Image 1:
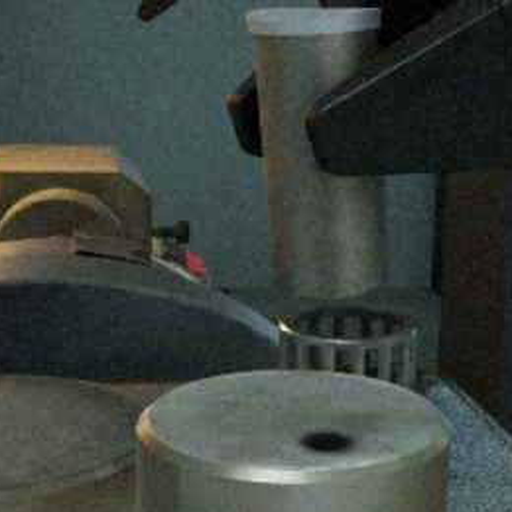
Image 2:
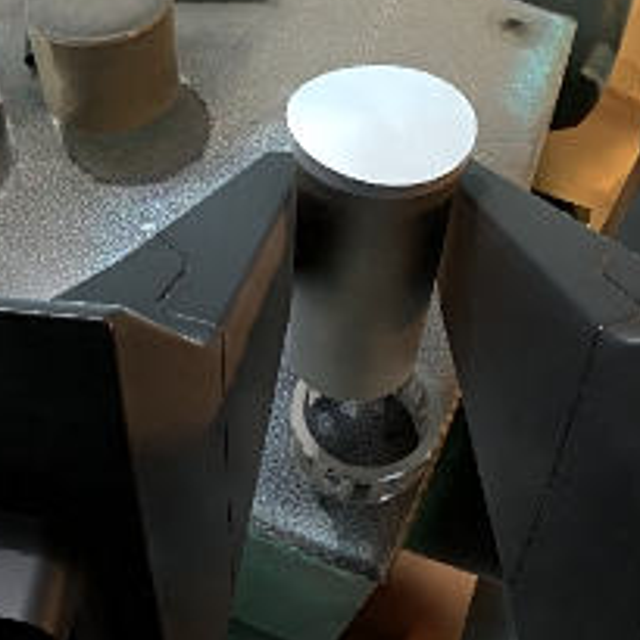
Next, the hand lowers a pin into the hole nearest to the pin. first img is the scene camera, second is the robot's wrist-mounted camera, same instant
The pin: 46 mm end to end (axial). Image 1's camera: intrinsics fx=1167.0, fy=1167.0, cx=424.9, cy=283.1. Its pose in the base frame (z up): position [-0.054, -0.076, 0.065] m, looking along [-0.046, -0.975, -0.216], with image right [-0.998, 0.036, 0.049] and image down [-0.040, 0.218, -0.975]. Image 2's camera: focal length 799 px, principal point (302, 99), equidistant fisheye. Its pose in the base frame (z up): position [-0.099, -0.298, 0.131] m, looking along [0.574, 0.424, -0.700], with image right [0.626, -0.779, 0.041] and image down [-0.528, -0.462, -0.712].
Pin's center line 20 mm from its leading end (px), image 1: (324, 168)
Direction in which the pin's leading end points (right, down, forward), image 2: [-0.03, 0.79, 0.61]
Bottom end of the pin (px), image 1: (331, 282)
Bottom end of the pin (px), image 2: (352, 349)
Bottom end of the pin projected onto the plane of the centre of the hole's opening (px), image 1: (330, 331)
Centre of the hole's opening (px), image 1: (348, 322)
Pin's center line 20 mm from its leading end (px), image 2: (363, 265)
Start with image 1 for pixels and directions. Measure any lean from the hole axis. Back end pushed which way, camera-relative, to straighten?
Away from the camera.
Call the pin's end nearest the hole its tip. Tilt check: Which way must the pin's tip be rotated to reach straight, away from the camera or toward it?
The tip must be rotated 5° toward the camera.
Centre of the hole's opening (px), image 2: (367, 408)
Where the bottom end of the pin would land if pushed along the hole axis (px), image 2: (347, 373)
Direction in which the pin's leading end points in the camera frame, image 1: [0.04, 0.95, 0.30]
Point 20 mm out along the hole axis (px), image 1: (352, 212)
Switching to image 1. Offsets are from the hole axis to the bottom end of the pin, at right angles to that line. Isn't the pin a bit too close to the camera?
Yes
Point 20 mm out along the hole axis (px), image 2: (383, 351)
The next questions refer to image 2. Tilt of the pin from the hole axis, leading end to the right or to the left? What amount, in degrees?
2 degrees right
